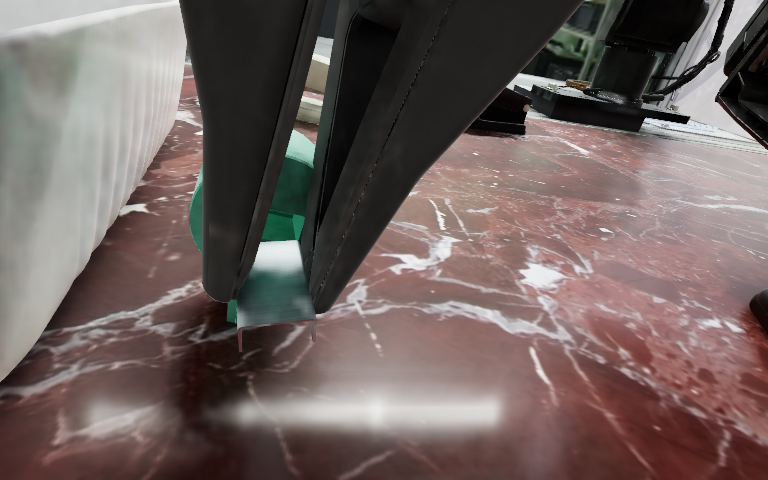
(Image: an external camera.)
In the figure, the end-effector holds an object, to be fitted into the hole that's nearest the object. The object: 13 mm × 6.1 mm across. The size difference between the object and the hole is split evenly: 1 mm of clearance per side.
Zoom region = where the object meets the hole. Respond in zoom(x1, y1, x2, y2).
zoom(170, 180, 370, 380)
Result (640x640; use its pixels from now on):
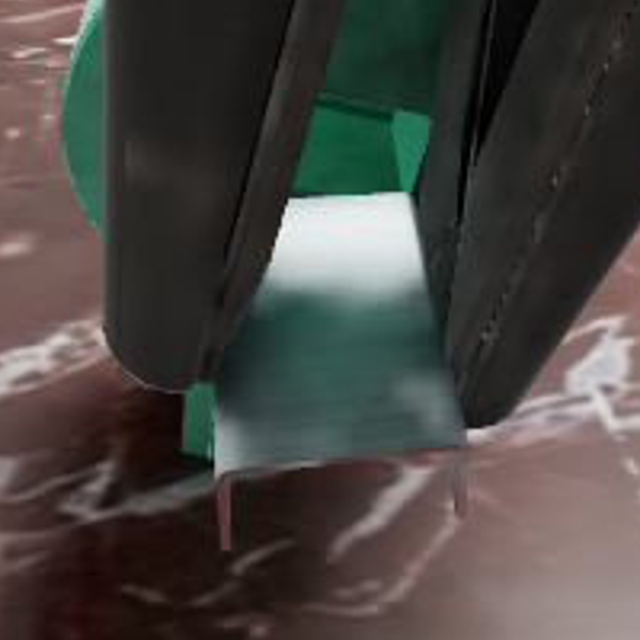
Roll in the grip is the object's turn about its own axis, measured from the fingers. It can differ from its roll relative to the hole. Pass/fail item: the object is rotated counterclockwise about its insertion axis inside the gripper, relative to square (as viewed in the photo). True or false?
True
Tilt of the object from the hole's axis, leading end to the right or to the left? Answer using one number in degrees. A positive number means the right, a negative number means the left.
-2
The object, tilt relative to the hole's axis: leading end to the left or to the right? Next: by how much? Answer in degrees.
left, 2°
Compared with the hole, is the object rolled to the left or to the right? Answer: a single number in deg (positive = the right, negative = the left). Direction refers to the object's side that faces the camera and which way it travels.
-15
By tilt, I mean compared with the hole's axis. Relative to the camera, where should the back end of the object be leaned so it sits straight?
Toward the camera
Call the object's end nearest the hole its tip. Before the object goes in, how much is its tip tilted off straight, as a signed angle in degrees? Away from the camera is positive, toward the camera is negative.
-5°
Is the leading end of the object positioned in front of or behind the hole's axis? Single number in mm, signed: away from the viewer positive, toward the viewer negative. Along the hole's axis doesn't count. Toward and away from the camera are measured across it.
1.6
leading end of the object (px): (315, 234)
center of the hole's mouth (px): (319, 143)
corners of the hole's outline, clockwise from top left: (226, 70), (436, 118), (404, 209), (200, 168)
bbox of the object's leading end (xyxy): [210, 192, 414, 276]
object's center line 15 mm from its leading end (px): (334, 390)
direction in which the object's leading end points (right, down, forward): [-0.29, -0.58, 0.76]
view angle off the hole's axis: 29°
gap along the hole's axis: 9.8 mm
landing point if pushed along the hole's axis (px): (312, 162)
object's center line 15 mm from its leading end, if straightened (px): (322, 375)
